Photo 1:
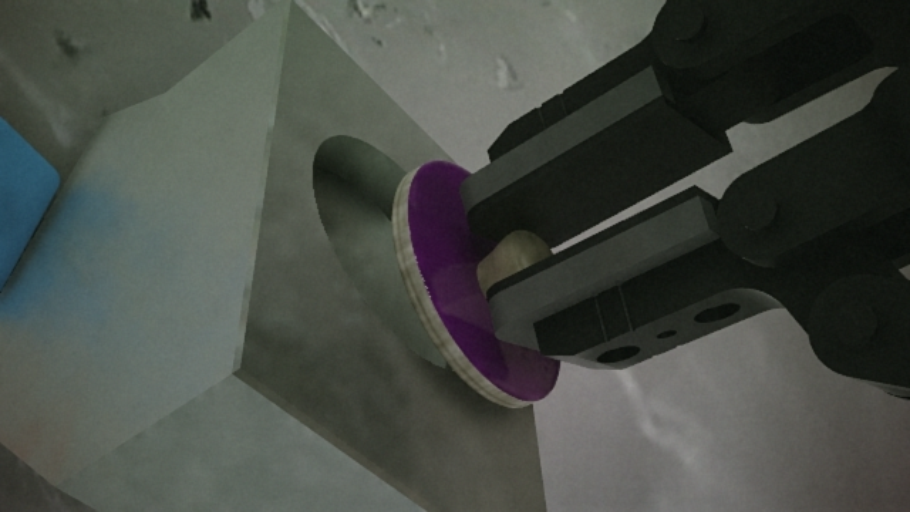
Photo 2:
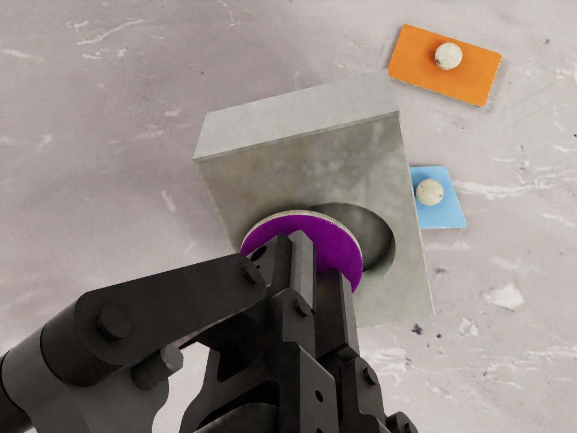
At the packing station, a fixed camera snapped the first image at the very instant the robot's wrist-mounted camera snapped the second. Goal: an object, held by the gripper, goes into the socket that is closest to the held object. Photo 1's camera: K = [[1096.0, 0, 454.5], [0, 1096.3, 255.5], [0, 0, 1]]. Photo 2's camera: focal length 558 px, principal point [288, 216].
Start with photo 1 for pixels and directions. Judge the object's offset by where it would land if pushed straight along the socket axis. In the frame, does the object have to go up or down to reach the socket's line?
It has to go up in the frame.

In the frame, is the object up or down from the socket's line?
It's down from the line in the frame.
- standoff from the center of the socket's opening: 5.1 mm
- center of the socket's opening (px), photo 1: [405, 250]

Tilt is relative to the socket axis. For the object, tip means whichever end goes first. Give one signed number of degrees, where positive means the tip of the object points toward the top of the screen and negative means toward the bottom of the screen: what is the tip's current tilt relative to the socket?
5

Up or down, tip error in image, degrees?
Up 5°
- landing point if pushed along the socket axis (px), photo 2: [300, 251]

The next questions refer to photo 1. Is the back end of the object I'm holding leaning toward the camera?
Yes.

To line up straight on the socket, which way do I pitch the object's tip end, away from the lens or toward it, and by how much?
Toward the lens, 4°
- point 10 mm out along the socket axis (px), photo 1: [454, 219]
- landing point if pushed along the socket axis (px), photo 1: [448, 300]
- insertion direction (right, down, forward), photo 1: [-0.78, 0.49, 0.38]
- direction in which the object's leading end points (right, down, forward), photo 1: [-0.80, 0.40, 0.45]
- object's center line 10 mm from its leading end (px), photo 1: [523, 261]
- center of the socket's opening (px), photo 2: [333, 252]

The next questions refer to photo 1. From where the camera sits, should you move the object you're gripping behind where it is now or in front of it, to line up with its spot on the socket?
In front

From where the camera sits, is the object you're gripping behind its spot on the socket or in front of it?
Behind
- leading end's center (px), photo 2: [300, 261]
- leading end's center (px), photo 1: [473, 285]
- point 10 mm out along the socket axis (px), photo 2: [334, 271]
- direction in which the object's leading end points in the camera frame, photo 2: [0.08, -0.52, 0.85]
